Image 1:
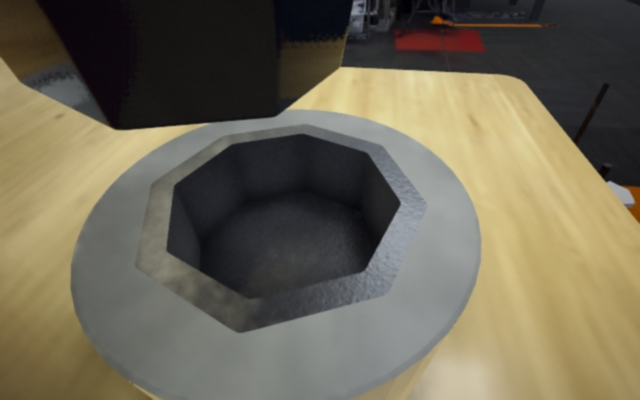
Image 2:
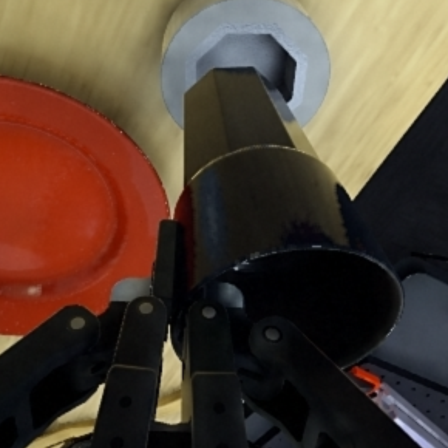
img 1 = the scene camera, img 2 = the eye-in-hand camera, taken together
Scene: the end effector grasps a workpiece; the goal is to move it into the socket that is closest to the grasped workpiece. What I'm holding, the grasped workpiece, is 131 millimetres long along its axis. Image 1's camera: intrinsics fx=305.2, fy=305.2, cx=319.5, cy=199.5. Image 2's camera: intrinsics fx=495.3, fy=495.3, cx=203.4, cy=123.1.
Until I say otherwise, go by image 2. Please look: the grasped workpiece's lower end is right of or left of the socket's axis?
Left
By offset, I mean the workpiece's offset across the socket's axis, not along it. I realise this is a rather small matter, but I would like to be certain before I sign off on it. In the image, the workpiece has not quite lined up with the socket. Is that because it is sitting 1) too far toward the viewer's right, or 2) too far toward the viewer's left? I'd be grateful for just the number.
2
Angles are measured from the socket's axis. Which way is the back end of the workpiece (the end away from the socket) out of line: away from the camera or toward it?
Away from the camera
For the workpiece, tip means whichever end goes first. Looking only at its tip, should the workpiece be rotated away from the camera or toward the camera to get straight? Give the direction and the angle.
Away from the camera, 6°
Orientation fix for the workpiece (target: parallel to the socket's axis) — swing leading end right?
Yes
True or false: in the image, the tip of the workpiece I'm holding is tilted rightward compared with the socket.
False
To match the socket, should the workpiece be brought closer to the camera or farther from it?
Farther
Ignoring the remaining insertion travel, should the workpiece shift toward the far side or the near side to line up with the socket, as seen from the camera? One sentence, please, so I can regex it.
It should shift toward the far side.
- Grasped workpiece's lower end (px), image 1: (198, 52)
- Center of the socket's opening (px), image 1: (283, 193)
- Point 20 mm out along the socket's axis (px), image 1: (275, 130)
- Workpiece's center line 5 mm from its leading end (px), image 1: (192, 23)
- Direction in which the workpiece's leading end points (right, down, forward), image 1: [-0.07, 0.68, 0.73]
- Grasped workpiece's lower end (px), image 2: (230, 108)
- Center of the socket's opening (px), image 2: (245, 80)
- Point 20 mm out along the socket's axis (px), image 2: (249, 95)
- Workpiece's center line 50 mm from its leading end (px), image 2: (246, 167)
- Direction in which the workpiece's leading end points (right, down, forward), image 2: [-0.10, -0.57, 0.82]
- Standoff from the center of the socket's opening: 38.2 mm
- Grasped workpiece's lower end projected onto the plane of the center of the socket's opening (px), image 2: (225, 78)
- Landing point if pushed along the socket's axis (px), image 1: (237, 198)
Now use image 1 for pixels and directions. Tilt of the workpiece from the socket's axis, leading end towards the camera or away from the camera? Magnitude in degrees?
Away, 5°
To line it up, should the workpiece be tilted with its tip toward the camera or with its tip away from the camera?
Tilt it 5° with its tip toward the camera.
